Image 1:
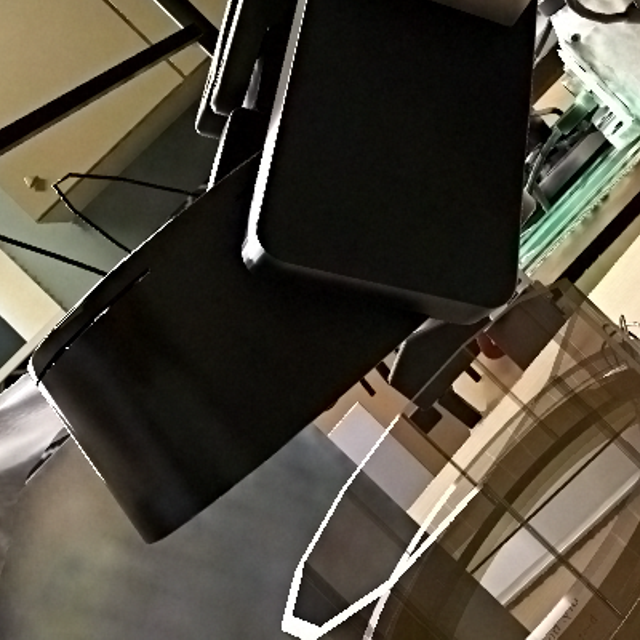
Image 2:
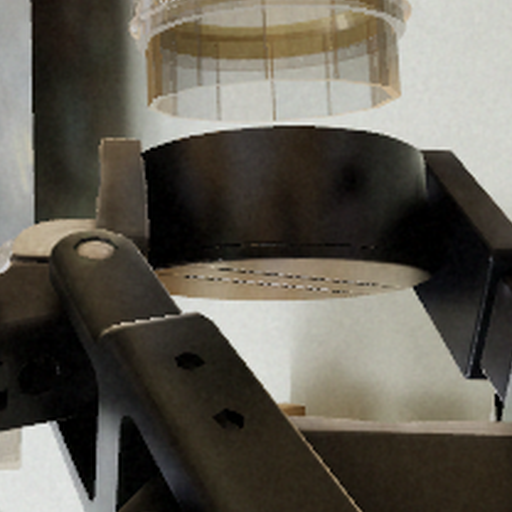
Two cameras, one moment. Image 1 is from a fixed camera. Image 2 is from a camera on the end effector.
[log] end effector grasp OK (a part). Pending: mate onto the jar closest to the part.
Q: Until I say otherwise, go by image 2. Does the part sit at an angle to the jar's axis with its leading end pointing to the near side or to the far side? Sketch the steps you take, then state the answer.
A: If it were straight, the part would be seen about 84° from end-on
It's seen about 75° from end-on
Its rear end leans 84 - 75 = 9° to the near side, so its leading end points to the far side
Answer: Far side
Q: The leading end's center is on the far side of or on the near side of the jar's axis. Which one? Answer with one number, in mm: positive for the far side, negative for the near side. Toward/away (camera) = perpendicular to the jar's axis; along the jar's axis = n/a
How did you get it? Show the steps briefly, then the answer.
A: Image 2: leading end at (272, 168), jar at (271, 103)
Image 1: leading end at (354, 360), jar at (433, 439)
Let g be the gap along the axis, d the offset away from image 2's camera, and s the offset to the right in image 2
s ≈ -0.3 mm
In image 2 it looks 11.1 mm out along the axis: 0.99 g + 0.17 d = 11.1
In image 1 it looks -0.1 mm across the axis (down is positive): 0.87 d - 0.49 s = -0.1
Solving: g = 11.3 mm, d = -0.3 mm
Answer: -0.3
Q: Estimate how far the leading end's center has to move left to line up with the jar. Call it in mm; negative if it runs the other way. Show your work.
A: Leading end at (272, 168), jar at (271, 103)
Gap along the axis ≈ 11.3 mm
Pushed straight on, it lands at (269, 103)
Its miss has a component of 2.0 px left
Scale that way ≈ 5.79 px/mm
Offset = 2.0 / 5.79 = 0.3 mm
Answer: -0.3
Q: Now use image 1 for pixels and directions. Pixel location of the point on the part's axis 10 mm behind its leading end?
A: (294, 284)
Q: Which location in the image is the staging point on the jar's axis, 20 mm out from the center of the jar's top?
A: (293, 303)
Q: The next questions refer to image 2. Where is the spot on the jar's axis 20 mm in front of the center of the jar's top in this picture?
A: (277, 218)
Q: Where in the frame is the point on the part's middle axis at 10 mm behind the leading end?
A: (275, 225)
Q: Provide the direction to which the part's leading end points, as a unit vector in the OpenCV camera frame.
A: [0.01, -0.95, 0.32]
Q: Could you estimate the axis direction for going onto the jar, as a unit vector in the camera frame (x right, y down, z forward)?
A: [-0.02, -0.98, 0.18]
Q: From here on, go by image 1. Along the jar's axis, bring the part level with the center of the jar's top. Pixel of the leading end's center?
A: (433, 437)
